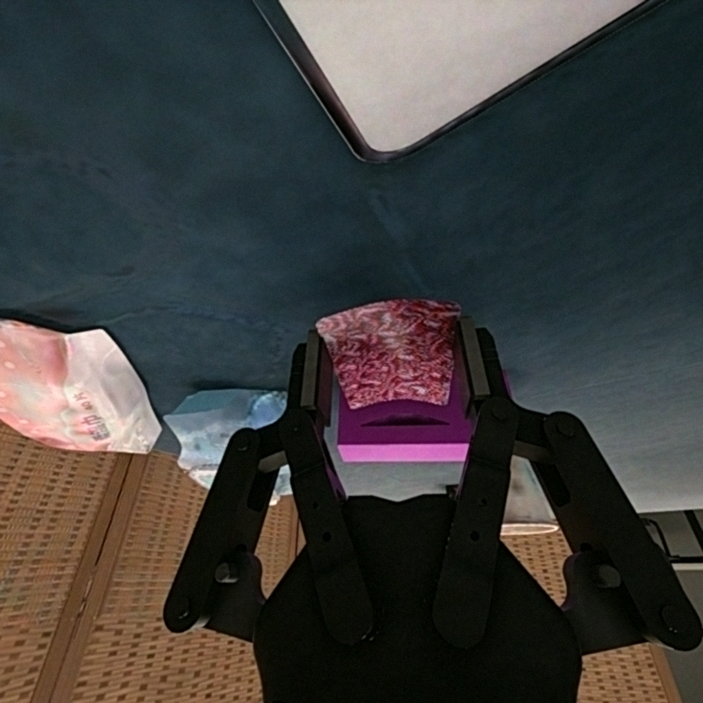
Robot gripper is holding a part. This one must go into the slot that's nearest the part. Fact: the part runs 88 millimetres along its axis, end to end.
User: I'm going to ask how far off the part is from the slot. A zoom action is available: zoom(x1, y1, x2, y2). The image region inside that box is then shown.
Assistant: zoom(260, 260, 480, 480)
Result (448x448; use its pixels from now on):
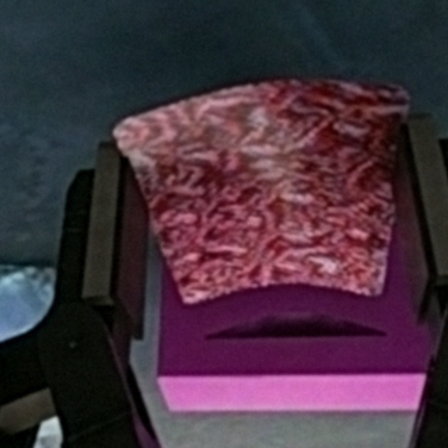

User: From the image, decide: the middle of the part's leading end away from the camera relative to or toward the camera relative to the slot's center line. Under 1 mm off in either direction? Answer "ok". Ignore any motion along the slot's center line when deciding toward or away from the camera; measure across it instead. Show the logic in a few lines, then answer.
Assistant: Leading end at [281, 291], slot at [293, 324]
Gap along the axis ≈ 30.9 mm
Pushed straight in, it lands at [280, 331]
Its miss has a component of 7.7 px toward the camera
Scale that way ≈ 2.91 px/mm
Offset = 7.7 / 2.91 = 2.6 mm
=> toward

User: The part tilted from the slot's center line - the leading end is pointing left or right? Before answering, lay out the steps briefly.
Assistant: Leading end at [281, 291]
50 mm back along its center line: [269, 200]
If it were straight, that would be at [283, 200]
The difference has a component of 14.0 px left
At about 4.37 px/mm, that's 14.0 / 4.37 = 3.2 mm
Its back end leans asin(3.2 / 50) = 4° that way, so its leading end points right
=> right

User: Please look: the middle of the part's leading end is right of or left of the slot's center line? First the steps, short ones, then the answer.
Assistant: Leading end at [281, 291], slot at [293, 324]
Gap along the axis ≈ 30.9 mm
Pushed straight in, it lands at [280, 331]
Its miss has a component of 12.9 px left
Scale that way ≈ 3.12 px/mm
Offset = 12.9 / 3.12 = 4.1 mm
=> left
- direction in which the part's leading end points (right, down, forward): [0.16, 0.54, 0.82]
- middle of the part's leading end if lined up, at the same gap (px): [296, 284]
